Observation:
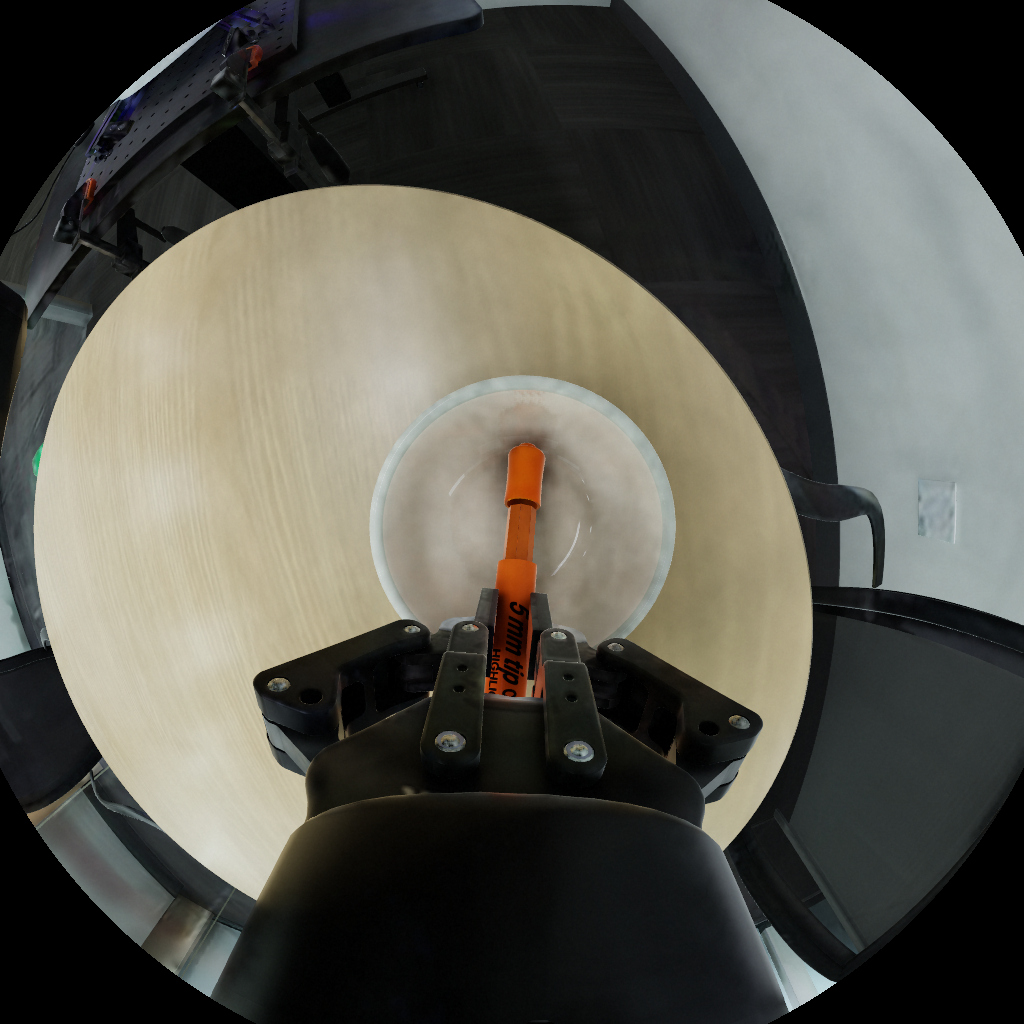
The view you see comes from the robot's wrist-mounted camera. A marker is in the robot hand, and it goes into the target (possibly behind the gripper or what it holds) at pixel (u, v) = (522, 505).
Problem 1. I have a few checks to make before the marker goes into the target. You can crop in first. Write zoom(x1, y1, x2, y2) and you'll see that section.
zoom(460, 470, 570, 580)
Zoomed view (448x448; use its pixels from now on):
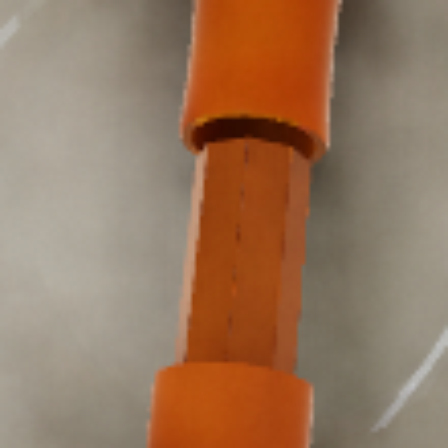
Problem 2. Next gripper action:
It's lined up and straight, so guide it straight in.
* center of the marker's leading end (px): (253, 161)
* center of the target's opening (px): (253, 143)
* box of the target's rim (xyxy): [190, 116, 316, 168]
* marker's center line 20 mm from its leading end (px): (238, 325)
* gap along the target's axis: 2.5 mm
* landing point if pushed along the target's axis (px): (255, 142)
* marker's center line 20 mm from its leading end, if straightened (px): (237, 325)
